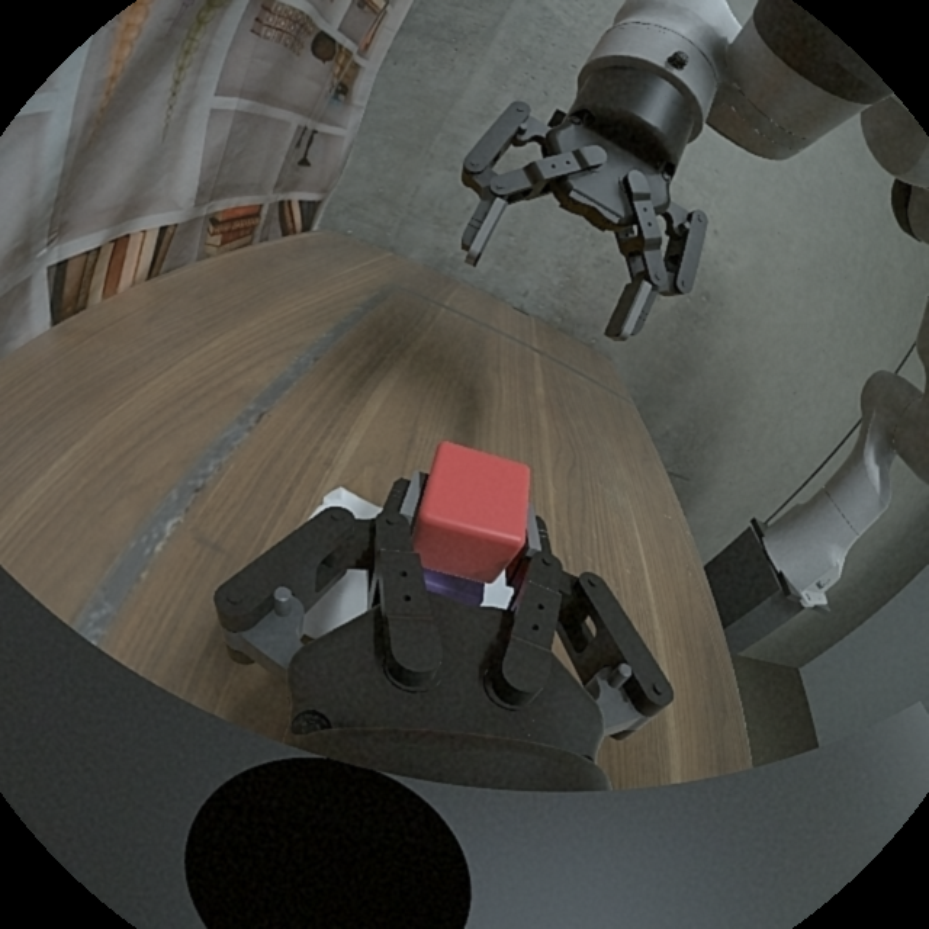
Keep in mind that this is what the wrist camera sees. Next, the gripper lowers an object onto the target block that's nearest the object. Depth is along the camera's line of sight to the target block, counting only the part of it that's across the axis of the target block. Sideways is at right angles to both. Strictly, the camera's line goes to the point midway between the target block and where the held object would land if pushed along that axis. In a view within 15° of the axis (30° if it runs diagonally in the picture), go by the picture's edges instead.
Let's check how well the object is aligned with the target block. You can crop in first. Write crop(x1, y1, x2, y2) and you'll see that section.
crop(370, 430, 590, 650)
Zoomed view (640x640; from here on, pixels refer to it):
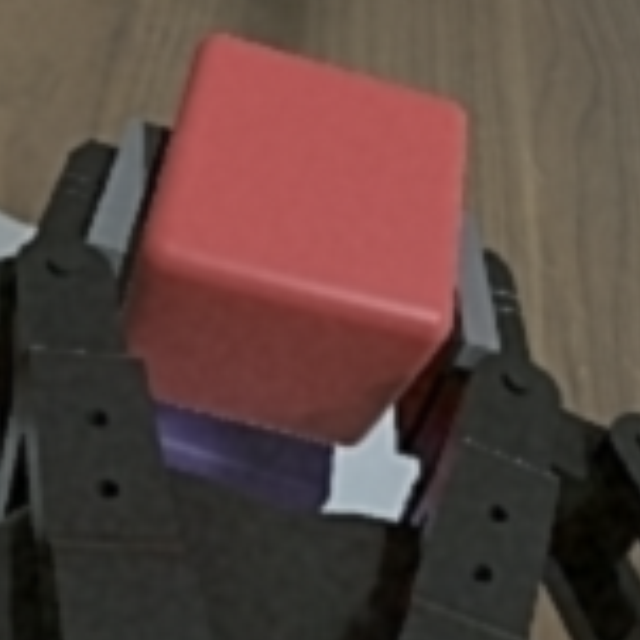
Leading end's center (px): (253, 314)
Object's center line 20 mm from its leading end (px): (283, 251)
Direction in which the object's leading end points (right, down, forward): [-0.24, 0.62, 0.74]
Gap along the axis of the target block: 14.5 mm
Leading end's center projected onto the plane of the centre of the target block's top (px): (220, 362)

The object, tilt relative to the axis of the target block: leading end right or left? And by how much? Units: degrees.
4.7 deg right

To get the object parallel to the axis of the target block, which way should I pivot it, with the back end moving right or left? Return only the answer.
Right

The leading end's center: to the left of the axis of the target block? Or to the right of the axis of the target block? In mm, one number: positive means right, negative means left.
-3.0

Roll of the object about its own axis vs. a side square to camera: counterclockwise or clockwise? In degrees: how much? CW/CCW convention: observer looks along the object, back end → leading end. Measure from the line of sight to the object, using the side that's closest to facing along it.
12.1 deg counterclockwise

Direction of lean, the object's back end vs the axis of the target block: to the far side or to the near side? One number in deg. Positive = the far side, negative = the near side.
-13.0
